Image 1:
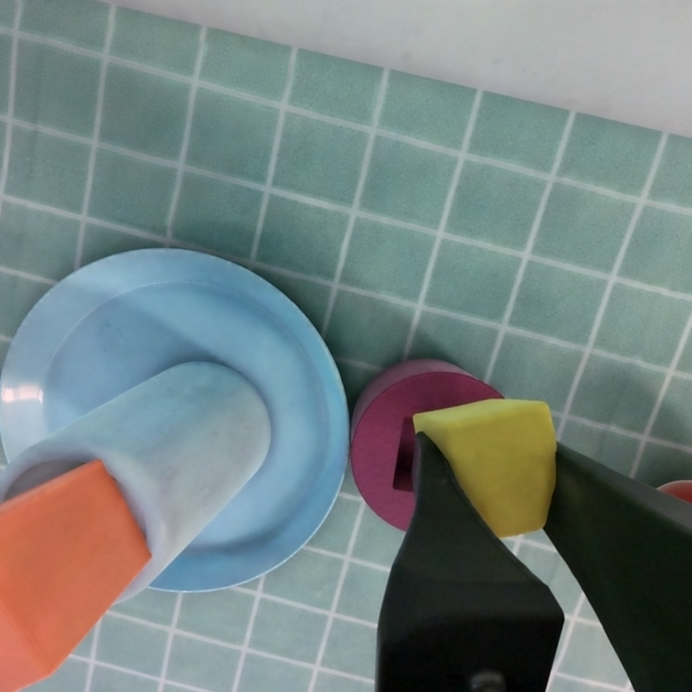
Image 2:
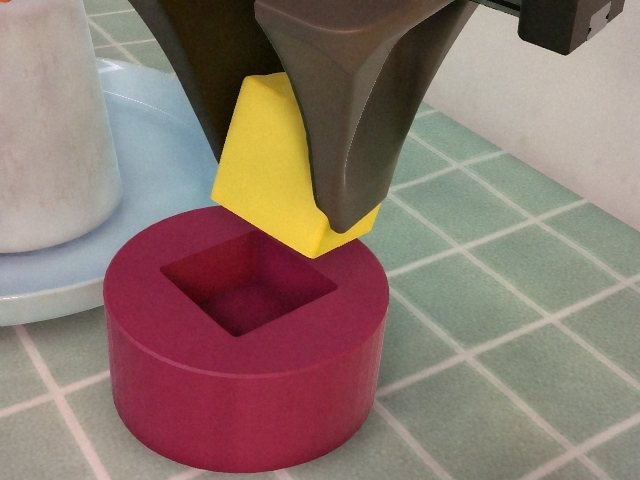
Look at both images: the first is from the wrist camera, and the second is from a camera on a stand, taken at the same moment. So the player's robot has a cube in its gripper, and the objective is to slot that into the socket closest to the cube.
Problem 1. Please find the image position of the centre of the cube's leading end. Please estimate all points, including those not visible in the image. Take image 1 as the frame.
(462,449)

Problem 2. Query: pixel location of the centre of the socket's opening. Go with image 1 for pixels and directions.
(438,457)

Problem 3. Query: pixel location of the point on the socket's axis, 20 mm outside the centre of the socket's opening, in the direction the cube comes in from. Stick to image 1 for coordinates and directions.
(451,482)

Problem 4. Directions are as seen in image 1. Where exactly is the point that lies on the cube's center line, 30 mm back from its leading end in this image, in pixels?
(505,467)

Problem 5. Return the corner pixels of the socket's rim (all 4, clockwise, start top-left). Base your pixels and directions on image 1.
(403,413), (486,424), (471,500), (391,489)

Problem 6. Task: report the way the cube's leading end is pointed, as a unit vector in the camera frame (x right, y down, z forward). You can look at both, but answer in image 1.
[-0.07, 0.15, 0.99]

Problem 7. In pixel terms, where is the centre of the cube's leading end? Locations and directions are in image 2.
(292,214)

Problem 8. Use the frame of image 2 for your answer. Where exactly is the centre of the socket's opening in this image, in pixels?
(248,278)

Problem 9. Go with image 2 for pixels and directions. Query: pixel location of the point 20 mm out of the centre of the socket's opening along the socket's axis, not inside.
(250,218)

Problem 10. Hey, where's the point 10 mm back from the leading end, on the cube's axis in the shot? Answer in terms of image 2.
(304,182)

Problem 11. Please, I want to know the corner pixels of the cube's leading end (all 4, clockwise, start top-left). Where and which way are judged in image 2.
(207,197), (277,175), (372,229), (311,259)

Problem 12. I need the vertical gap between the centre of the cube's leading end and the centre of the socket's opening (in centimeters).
1.80 cm

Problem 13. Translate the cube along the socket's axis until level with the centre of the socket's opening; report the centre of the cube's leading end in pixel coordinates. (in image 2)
(289,267)

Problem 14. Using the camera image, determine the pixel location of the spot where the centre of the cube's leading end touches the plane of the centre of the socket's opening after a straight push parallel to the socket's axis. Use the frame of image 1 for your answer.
(448,431)

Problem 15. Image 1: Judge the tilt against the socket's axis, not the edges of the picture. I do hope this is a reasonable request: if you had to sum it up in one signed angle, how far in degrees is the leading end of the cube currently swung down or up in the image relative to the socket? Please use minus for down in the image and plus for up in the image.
-15.5°

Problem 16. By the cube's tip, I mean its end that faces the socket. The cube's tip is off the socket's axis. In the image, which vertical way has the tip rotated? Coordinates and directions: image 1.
Down

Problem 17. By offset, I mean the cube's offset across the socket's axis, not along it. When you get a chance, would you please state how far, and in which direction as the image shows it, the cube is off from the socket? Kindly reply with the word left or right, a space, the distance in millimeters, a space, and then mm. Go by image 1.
right 4.2 mm

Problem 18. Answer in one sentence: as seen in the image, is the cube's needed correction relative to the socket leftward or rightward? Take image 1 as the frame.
Its needed correction is leftward.

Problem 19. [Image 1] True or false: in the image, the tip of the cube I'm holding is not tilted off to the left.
False

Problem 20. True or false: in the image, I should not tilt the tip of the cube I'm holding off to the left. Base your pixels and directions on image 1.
True

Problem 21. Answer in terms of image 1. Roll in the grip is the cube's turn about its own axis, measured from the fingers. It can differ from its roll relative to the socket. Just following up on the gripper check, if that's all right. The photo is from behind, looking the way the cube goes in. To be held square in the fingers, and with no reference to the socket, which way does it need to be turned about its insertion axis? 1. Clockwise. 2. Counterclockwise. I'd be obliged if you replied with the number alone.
1

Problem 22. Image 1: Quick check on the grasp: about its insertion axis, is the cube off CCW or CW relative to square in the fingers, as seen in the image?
CCW

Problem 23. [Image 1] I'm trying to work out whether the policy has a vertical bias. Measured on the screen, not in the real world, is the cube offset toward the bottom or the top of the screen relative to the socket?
Top

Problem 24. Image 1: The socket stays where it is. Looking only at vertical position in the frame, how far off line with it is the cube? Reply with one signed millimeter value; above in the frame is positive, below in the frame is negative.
+12.3 mm

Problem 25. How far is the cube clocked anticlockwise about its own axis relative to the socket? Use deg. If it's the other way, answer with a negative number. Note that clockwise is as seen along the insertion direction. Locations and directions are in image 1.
16.0

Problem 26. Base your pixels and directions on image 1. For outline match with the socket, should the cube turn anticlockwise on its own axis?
no
